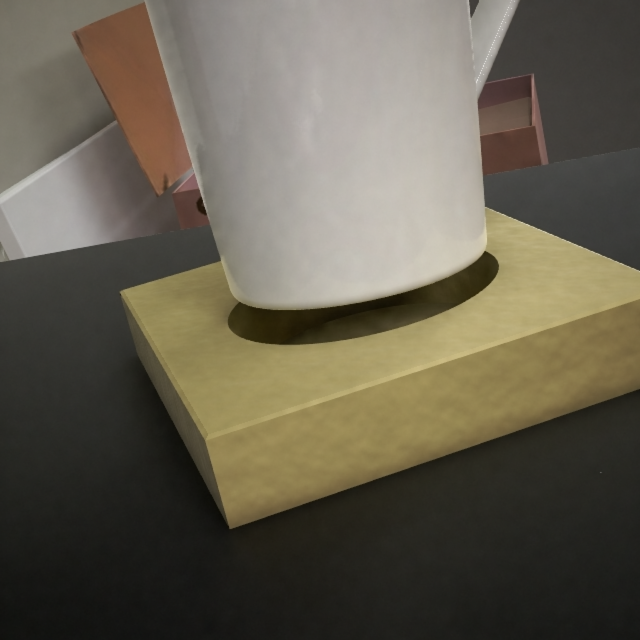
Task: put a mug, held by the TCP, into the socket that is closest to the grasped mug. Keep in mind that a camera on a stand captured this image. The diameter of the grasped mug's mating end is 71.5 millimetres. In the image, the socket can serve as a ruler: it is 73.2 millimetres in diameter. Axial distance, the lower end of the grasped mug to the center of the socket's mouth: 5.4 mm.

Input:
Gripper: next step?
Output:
Tilt the mug's tail end 3° nearer to the camera, pivoting on its leading end. Move the mug 0.0010 m nearer to the camera. Then push it straight in.
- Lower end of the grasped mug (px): (359, 269)
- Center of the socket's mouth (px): (361, 290)
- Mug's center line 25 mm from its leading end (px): (341, 177)
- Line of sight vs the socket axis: 72°
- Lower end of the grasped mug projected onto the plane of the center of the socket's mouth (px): (363, 288)
